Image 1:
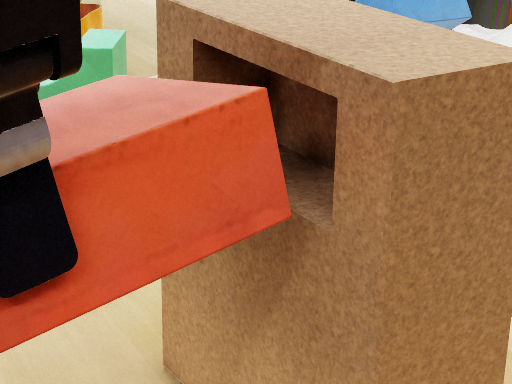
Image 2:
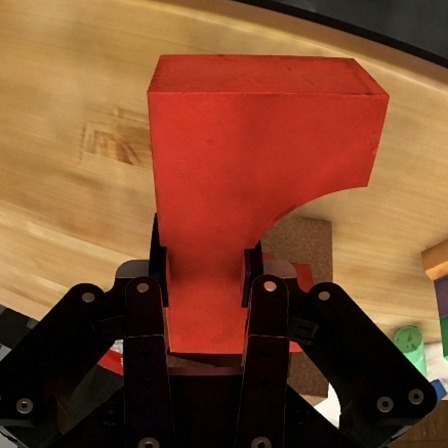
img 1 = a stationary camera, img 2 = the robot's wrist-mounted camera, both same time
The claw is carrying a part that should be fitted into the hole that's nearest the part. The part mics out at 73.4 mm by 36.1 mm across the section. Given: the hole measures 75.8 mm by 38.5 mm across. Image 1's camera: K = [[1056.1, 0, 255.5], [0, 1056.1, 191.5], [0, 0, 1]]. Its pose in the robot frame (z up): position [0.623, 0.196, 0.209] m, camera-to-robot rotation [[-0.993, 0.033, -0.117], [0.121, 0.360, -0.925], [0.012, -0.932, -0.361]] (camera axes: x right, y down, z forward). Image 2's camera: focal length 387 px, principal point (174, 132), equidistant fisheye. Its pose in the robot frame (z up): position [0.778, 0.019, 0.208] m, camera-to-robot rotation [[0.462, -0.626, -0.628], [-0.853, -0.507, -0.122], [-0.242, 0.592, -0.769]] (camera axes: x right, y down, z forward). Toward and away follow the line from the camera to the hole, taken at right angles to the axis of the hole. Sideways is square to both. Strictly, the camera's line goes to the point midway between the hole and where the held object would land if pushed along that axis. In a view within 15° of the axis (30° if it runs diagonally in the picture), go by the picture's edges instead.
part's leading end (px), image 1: (198, 140)
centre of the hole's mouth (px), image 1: (257, 128)
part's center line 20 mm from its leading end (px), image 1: (140, 163)
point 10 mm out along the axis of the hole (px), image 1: (228, 134)
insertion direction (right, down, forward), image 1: [0.84, -0.19, 0.51]
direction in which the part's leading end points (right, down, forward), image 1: [0.77, -0.34, 0.55]
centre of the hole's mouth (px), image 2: (232, 339)
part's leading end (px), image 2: (238, 326)
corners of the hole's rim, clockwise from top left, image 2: (179, 300), (295, 322), (289, 378), (162, 353)
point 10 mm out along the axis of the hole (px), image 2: (235, 333)
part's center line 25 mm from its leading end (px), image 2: (242, 302)
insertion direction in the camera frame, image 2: [-0.04, 0.79, 0.62]
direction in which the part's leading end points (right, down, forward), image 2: [0.04, 0.87, 0.49]
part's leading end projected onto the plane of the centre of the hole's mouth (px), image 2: (232, 339)
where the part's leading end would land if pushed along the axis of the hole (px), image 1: (257, 129)

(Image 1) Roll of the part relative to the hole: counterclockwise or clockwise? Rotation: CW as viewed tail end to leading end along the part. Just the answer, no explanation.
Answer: counterclockwise

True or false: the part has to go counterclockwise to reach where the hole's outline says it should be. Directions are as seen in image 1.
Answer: False.

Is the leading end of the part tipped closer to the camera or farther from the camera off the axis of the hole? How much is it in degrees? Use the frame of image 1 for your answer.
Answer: 3° farther

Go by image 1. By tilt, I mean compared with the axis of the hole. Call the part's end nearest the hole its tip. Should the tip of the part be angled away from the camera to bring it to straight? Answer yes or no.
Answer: no

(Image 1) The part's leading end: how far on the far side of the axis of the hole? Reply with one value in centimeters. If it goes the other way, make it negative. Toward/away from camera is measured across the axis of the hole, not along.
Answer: 0.0

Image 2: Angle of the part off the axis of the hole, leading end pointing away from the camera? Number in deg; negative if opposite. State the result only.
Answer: -6

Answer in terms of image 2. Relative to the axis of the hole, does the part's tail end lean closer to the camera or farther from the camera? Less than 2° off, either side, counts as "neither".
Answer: farther
